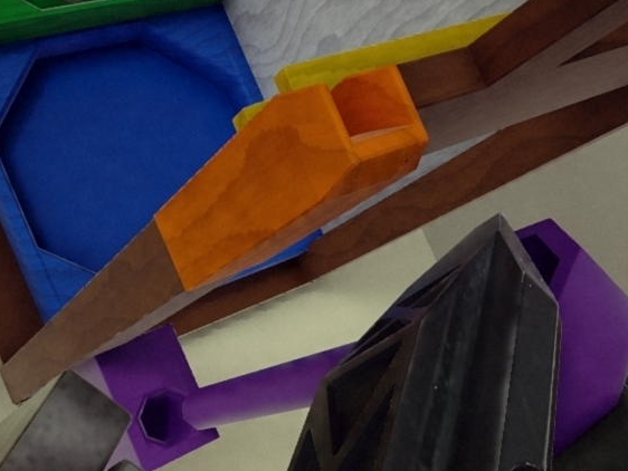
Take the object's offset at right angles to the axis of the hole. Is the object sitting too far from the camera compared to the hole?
Yes
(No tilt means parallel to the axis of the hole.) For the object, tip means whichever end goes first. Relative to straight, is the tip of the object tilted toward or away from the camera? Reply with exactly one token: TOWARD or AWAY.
TOWARD
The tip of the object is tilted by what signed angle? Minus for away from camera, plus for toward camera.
+5°
